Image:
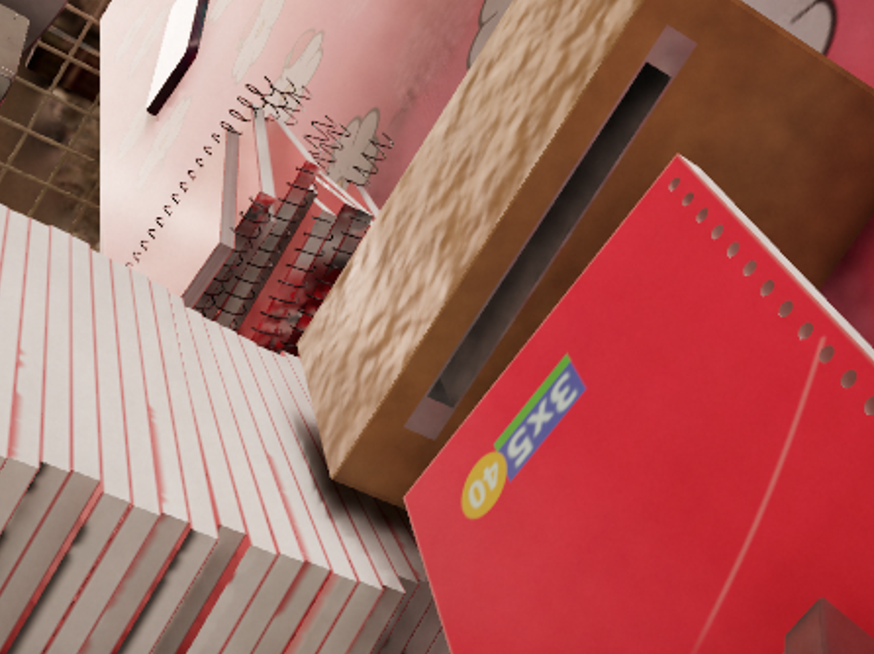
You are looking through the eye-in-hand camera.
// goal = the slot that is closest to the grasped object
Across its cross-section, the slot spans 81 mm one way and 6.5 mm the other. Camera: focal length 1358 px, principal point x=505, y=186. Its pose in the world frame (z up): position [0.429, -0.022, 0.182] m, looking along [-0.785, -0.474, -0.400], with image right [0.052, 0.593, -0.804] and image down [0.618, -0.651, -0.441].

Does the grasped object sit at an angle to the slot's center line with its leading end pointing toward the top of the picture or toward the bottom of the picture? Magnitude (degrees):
up, 3 degrees
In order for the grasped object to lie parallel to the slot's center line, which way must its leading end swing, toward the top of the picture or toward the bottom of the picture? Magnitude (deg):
down, 3 degrees
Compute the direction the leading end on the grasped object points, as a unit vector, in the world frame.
[-0.95, -0.30, 0.03]
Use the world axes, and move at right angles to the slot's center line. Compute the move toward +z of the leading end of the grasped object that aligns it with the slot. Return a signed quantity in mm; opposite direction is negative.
-5.4
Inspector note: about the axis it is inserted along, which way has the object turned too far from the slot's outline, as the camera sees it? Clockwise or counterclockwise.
clockwise
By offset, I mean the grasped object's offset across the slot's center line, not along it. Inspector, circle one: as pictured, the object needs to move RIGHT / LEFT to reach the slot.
Right
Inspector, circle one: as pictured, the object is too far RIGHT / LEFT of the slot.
Left
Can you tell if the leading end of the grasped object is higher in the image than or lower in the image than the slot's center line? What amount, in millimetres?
lower, 4.1 mm
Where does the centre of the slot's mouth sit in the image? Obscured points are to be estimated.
x=546, y=240
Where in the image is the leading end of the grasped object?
x=548, y=337
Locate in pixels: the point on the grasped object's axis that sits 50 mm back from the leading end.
x=644, y=510
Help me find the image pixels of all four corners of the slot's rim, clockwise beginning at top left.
x=646, y=61, x=671, y=77, x=453, y=408, x=426, y=396
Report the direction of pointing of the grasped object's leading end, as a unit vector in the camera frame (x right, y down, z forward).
[-0.25, -0.40, 0.88]
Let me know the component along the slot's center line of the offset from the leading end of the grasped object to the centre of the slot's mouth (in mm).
32.5 mm
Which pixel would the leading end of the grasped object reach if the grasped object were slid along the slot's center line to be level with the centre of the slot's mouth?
x=502, y=263
